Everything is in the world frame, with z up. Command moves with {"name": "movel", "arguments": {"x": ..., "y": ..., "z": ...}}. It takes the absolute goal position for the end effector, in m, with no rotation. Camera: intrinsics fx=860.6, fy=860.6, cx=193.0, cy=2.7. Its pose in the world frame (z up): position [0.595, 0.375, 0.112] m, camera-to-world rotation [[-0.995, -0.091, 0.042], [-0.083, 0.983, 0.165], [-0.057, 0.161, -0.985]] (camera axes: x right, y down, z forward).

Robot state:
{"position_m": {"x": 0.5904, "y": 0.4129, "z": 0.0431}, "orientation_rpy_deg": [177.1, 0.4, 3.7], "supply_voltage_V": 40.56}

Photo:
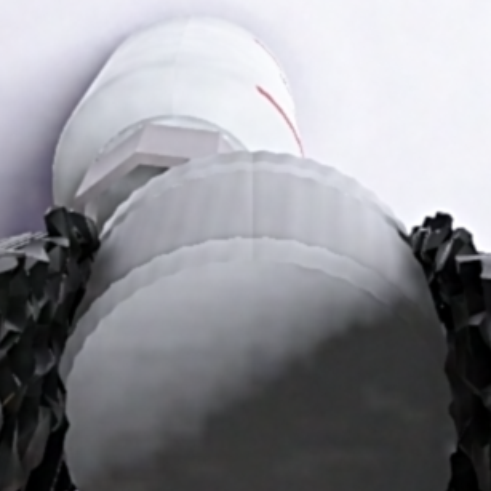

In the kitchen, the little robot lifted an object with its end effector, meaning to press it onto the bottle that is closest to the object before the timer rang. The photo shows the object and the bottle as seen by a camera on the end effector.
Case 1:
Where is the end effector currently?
{"x": 0.5904, "y": 0.4129, "z": 0.0431}
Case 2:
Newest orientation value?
[177.1, 0.4, 3.7]
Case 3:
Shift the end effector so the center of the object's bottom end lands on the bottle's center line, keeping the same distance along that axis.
{"name": "movel", "arguments": {"x": 0.5997, "y": 0.4205, "z": 0.0431}}
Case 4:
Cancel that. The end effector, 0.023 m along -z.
{"name": "movel", "arguments": {"x": 0.5904, "y": 0.4129, "z": 0.0201}}
